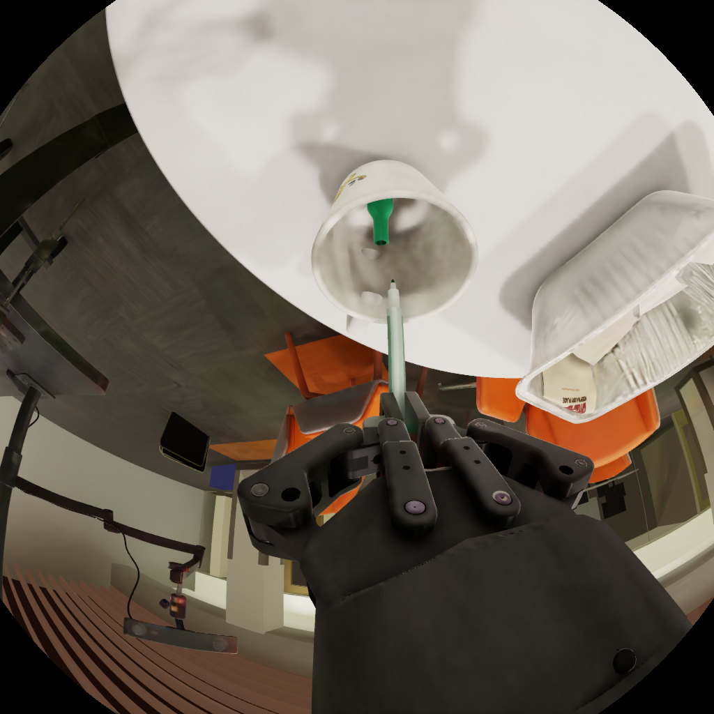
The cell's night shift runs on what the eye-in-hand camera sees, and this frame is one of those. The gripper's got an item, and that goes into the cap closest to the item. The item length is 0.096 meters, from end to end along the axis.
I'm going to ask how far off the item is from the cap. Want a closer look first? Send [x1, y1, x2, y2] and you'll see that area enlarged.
[330, 200, 470, 340]
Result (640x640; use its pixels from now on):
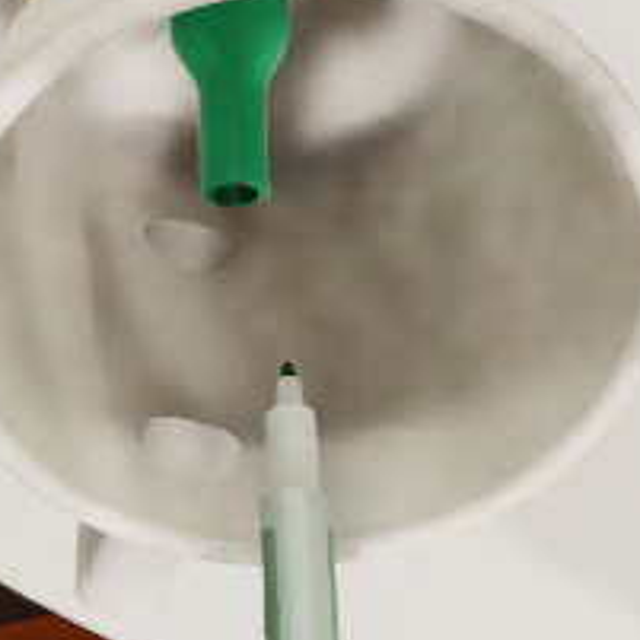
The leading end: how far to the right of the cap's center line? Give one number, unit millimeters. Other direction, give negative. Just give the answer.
6.7
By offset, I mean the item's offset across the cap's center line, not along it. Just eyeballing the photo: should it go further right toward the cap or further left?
It should go further left.
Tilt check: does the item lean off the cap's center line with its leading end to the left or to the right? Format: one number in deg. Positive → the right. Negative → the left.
-1
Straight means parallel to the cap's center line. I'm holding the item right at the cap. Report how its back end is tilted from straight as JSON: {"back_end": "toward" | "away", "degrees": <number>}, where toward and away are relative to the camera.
{"back_end": "toward", "degrees": 9}
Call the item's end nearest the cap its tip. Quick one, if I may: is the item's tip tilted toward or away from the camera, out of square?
Away
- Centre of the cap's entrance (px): [235, 195]
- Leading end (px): [287, 361]
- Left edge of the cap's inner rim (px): [210, 195]
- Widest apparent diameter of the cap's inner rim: 48 px
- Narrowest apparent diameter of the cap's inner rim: 20 px
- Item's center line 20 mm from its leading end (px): [294, 491]
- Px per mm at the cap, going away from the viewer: 2.8
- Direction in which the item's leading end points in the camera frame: [-0.01, -0.98, 0.21]
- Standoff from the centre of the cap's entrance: 27.0 mm
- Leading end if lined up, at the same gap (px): [240, 364]
